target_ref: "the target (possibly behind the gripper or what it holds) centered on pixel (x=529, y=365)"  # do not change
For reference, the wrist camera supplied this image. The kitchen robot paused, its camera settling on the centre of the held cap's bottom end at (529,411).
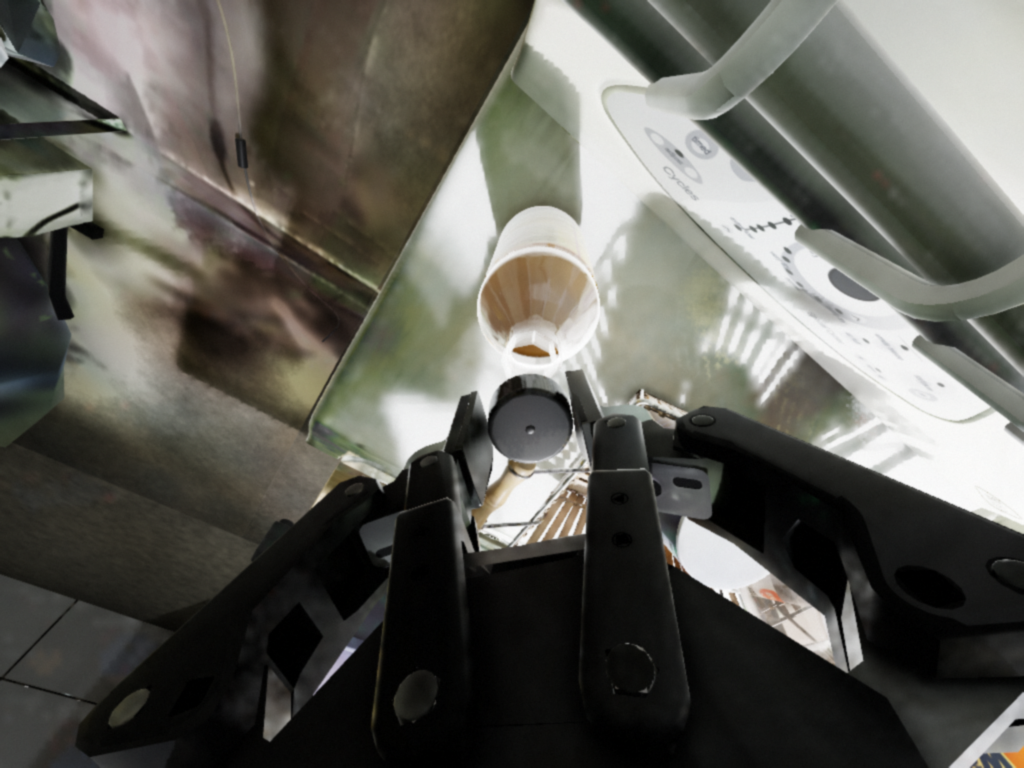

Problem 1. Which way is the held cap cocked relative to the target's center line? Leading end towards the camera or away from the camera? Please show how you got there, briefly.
If it were straight, the held cap would be seen about 39° from end-on
It's seen about 28° from end-on
Its tail end leans 39 - 28 = 11° towards the camera, so its leading end points away from the camera
=> away

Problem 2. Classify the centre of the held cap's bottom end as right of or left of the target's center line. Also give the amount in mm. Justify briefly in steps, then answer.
Leading end at (529,411), target at (529,365)
Gap along the axis ≈ 34.9 mm
Pushed straight on, it lands at (533,360)
Its miss has a component of 4.2 px right
Scale that way ≈ 2.27 px/mm
Offset = 4.2 / 2.27 = 1.9 mm
=> right, 1.9 mm

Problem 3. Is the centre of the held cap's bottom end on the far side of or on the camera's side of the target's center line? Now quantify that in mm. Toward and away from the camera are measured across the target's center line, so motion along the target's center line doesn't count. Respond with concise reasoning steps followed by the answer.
Leading end at (529,411), target at (529,365)
Gap along the axis ≈ 34.9 mm
Pushed straight on, it lands at (533,360)
Its miss has a component of 5.4 px towards the camera
Scale that way ≈ 1.92 px/mm
Offset = 5.4 / 1.92 = 2.8 mm
=> camera's side, 2.8 mm

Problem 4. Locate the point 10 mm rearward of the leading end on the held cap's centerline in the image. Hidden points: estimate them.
(529,424)

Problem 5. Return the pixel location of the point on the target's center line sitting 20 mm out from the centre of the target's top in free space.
(526,392)

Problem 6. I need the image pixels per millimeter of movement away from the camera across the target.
1.9

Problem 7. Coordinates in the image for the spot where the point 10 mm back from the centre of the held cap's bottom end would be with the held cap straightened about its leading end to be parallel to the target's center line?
(527,429)

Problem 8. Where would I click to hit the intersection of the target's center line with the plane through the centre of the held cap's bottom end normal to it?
(523,416)
